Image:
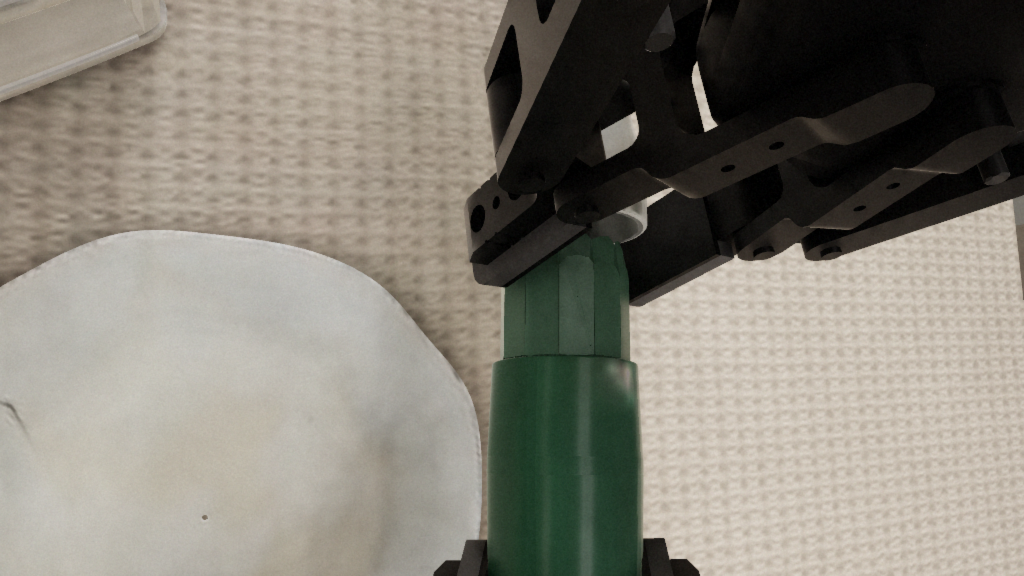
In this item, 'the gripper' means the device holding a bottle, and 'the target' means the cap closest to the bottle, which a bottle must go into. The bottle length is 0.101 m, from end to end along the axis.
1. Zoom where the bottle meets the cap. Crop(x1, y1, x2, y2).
crop(250, 16, 810, 576)
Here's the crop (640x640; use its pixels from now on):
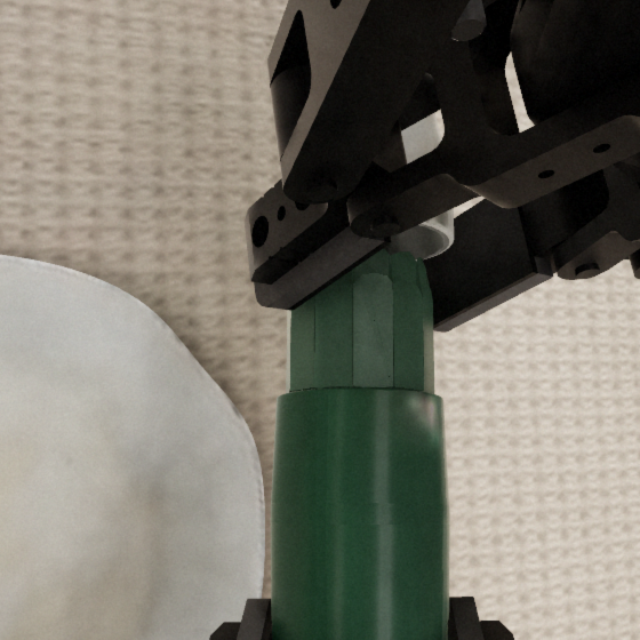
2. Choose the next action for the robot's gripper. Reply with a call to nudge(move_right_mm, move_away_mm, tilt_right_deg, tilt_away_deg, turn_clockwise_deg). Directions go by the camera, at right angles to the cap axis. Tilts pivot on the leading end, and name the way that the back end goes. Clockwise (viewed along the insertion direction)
nudge(1.9, -4.0, 0, 0, 0)
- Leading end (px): [359, 263]
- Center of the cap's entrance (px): [367, 243]
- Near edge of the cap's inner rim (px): [368, 219]
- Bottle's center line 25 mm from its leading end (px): [359, 370]
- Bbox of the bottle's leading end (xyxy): [295, 244, 425, 279]
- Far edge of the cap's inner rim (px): [367, 264]
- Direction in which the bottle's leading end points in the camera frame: [0.01, -0.98, 0.22]
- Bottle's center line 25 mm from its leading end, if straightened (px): [359, 370]
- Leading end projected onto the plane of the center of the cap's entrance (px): [359, 248]
